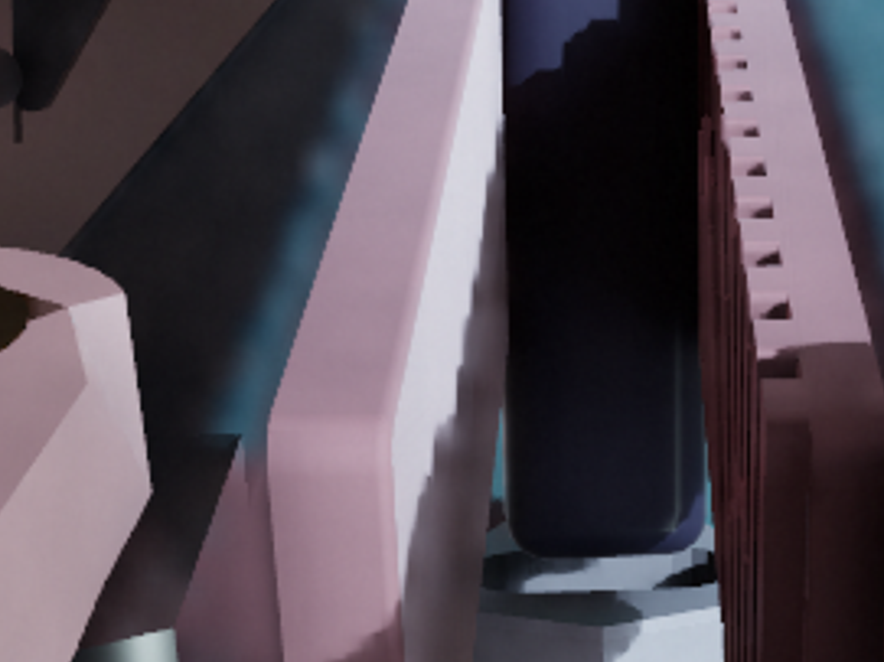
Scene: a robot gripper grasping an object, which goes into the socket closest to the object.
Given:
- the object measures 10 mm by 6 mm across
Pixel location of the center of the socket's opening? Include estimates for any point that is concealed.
(600,568)

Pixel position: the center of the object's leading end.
(605,549)

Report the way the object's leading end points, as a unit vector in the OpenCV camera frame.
[0.01, 0.96, 0.29]

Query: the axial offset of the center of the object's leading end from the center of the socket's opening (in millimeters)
1.6

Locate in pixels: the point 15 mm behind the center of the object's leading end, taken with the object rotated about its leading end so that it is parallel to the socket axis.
(598,251)

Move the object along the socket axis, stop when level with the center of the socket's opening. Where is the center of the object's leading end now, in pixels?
(606,579)

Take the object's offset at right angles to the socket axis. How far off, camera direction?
2.3 mm too close to the camera.

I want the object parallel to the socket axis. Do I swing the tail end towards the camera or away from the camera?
away

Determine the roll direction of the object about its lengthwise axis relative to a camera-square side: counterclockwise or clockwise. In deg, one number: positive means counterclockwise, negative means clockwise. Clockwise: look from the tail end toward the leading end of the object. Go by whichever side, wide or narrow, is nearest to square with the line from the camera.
6

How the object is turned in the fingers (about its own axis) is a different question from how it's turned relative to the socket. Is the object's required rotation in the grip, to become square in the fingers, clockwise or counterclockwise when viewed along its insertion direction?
Clockwise

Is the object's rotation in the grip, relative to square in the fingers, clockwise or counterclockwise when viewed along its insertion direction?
Counterclockwise

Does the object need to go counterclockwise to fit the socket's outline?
No

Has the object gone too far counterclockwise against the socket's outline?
Yes

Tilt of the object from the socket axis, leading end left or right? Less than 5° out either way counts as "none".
none

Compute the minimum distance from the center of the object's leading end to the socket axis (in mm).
2.4
